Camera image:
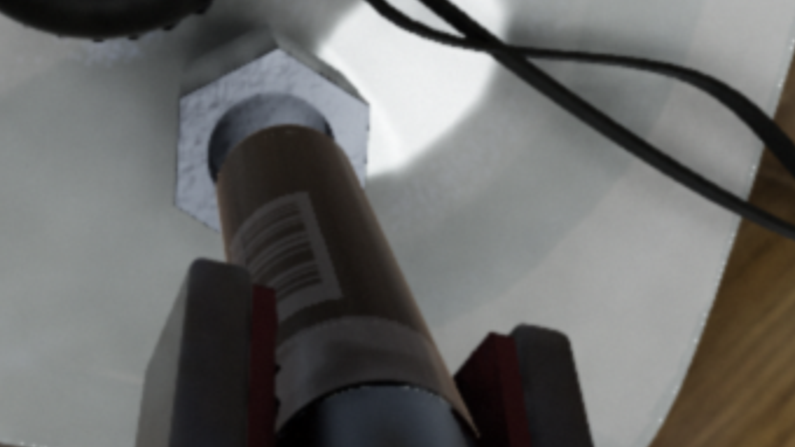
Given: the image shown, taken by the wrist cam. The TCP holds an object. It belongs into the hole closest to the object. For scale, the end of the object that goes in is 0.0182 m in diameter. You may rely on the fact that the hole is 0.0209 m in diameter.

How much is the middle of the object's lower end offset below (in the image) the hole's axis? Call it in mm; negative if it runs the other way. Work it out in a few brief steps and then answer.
Leading end at (284, 186), hole at (272, 156)
Gap along the axis ≈ 36.5 mm
Pushed straight in, it lands at (269, 133)
Its miss has a component of 23.3 px toward the top of the picture
Scale that way ≈ 6.12 px/mm
Offset = 23.3 / 6.12 = 3.8 mm
Answer: -3.8

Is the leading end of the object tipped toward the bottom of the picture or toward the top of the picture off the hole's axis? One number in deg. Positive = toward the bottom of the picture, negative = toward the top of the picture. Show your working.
Leading end at (284, 186)
50 mm back along its center line: (351, 409)
If it were straight, that would be at (323, 319)
The difference has a component of 94.0 px toward the bottom of the picture
At about 10.78 px/mm, that's 94.0 / 10.78 = 8.7 mm
Its back end leans asin(8.7 / 50) = 10° that way, so its leading end points toward the top of the picture
Answer: -10

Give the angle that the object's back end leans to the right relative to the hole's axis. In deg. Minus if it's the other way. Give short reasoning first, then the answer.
Leading end at (284, 186)
50 mm back along its center line: (351, 409)
If it were straight, that would be at (323, 319)
The difference has a component of 29.3 px to the right
At about 11.27 px/mm, that's 29.3 / 11.27 = 2.6 mm
Its back end leans asin(2.6 / 50) = 3° that way, so its leading end points to the left
Answer: 3

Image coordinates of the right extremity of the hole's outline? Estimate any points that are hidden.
(337, 155)

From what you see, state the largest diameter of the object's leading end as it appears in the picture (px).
139

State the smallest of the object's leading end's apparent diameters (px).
126

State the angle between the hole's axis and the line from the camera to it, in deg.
12
